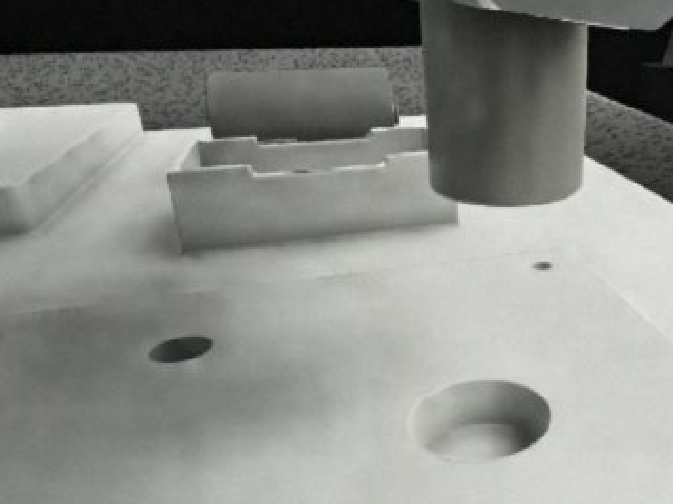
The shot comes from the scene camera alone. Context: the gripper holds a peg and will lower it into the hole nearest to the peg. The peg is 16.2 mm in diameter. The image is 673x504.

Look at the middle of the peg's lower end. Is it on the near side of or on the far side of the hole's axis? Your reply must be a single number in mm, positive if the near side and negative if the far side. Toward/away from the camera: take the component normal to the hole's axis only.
+1.4
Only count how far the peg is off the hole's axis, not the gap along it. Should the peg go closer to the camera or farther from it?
Farther
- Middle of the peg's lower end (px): [506, 186]
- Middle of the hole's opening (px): [479, 415]
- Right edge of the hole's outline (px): [550, 411]
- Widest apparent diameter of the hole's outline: 141 px
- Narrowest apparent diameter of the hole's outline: 79 px
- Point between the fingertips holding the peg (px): [495, 24]
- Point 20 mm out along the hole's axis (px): [472, 265]
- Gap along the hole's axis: 29.4 mm
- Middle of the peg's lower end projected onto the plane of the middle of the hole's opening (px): [512, 420]
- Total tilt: 1 degree
